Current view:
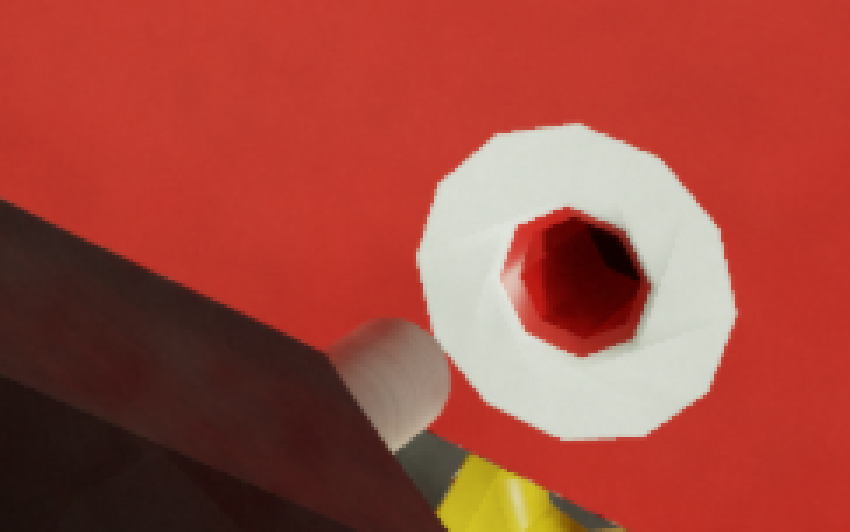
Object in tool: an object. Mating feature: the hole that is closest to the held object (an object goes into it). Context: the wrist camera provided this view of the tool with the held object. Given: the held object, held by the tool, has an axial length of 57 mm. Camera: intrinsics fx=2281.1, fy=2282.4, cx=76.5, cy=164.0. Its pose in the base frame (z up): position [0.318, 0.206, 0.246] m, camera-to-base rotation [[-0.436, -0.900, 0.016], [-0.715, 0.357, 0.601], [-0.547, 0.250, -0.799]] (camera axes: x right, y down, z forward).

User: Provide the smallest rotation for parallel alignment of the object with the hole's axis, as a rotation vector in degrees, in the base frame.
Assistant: [-8, -2, 0]
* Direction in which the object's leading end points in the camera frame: [0.46, -0.16, 0.87]
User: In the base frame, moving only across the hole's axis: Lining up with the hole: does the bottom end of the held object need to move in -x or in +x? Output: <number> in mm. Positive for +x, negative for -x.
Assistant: -2.8
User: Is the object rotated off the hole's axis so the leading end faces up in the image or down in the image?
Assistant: Down
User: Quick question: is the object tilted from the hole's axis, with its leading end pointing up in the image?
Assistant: No
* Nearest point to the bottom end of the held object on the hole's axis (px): (397, 420)
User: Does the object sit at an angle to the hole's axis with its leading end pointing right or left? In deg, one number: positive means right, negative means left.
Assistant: -6
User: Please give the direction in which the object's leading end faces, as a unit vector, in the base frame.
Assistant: [-0.04, 0.14, -0.99]
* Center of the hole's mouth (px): (570, 285)
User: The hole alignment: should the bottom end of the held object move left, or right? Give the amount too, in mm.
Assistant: 1.4 mm left
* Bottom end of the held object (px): (425, 352)
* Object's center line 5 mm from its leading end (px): (393, 375)
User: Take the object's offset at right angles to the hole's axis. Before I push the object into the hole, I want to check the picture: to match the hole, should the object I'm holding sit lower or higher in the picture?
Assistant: lower
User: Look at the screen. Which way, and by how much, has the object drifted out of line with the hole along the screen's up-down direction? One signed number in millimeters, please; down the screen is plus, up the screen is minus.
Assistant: -4.2 mm
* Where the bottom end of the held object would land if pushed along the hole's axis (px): (596, 225)
